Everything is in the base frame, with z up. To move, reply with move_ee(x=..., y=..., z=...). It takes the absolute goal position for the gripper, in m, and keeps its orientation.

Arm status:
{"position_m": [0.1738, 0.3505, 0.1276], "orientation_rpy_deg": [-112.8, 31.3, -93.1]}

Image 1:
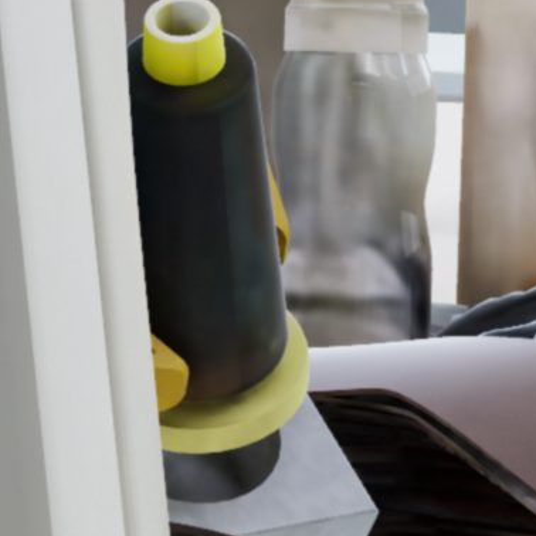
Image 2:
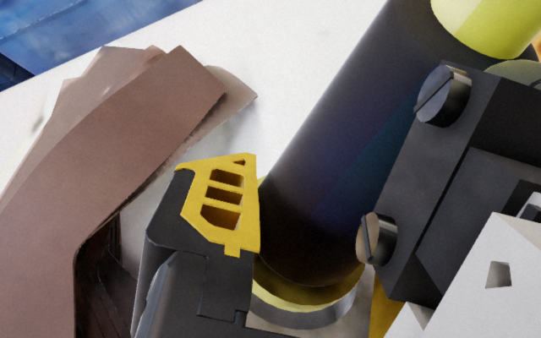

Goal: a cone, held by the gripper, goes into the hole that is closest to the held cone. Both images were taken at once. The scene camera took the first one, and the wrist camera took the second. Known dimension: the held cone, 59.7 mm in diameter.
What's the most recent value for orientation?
[-112.8, 31.3, -93.1]
